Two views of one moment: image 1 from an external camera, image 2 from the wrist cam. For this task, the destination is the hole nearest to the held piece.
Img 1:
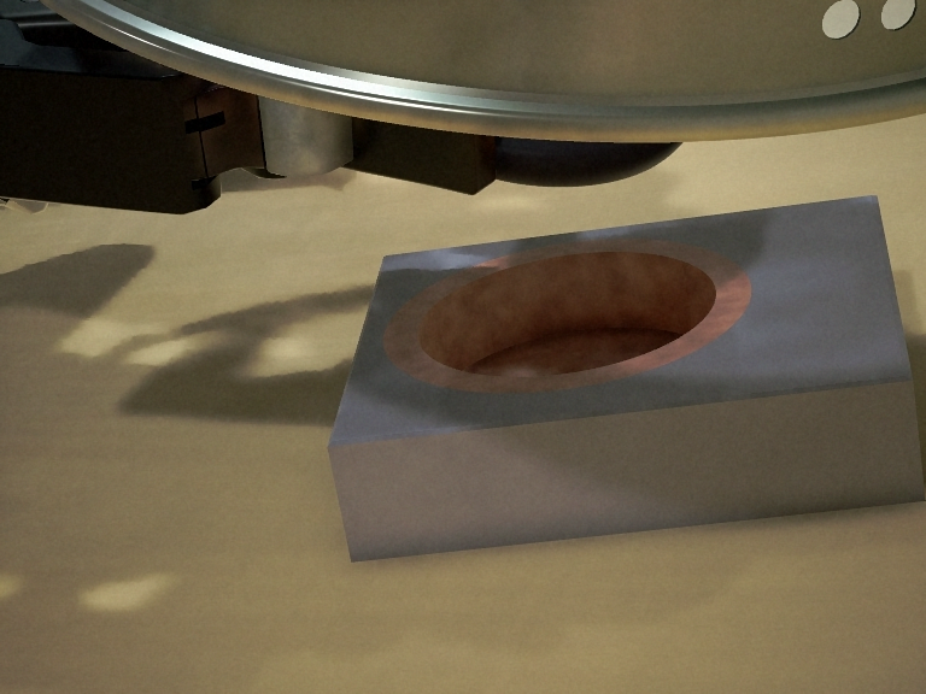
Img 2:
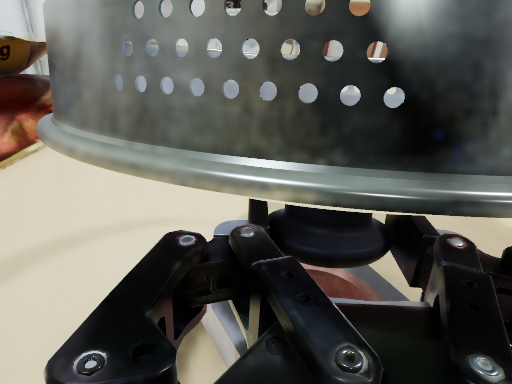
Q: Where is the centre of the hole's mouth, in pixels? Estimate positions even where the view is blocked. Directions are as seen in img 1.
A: (565, 311)
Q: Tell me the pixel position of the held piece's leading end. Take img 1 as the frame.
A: (547, 133)
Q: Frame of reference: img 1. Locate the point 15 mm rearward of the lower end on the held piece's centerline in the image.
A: (551, 60)
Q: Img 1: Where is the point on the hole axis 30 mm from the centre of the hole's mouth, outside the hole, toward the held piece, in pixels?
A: (542, 165)
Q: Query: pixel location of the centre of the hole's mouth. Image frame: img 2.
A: (314, 310)
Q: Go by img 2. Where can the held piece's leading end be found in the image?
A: (324, 245)
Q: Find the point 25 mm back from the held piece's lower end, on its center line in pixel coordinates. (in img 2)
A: (329, 189)
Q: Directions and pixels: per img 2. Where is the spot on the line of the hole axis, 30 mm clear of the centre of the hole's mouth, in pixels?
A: (322, 261)
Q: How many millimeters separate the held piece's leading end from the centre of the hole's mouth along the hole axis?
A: 36.6 mm
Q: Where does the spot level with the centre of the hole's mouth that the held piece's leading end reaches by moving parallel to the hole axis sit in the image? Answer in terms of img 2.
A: (314, 306)
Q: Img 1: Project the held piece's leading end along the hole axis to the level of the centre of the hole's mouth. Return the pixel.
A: (576, 312)
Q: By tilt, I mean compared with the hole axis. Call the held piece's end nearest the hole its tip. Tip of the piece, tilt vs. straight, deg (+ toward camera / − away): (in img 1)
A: -8.2°
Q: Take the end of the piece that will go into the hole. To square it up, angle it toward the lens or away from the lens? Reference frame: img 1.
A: Toward the lens
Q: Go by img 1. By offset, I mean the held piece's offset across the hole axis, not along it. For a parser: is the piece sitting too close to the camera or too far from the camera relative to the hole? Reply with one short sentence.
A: It is too close to the camera.
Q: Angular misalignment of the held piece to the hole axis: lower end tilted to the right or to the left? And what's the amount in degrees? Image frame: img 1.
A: 11.3° left
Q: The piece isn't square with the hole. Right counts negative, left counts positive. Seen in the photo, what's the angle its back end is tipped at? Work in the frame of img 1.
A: -11.3°
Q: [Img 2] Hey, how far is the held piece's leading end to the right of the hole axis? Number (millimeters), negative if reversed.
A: -0.4
